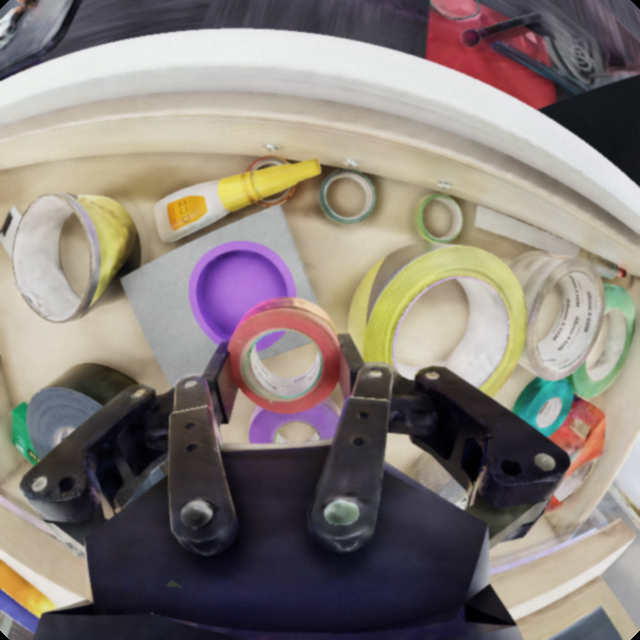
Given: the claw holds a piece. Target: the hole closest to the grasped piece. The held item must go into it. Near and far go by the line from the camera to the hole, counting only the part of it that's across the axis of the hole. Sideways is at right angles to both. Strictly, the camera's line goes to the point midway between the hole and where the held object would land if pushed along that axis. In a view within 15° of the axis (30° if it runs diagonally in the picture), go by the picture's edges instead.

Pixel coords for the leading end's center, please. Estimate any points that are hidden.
(286, 348)
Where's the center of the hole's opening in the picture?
(240, 299)
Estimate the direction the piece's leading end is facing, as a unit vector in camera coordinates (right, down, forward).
[-0.08, -0.34, 0.94]
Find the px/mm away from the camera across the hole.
1.7
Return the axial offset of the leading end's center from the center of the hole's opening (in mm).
33.5 mm
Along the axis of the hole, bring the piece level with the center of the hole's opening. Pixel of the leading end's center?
(289, 327)
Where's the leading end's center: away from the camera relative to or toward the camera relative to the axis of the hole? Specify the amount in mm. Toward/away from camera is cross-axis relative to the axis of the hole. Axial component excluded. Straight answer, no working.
away, 4.1 mm
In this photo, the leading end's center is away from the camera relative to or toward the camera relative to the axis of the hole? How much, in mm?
away, 4.1 mm
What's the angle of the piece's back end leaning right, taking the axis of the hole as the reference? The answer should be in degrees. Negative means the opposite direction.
3
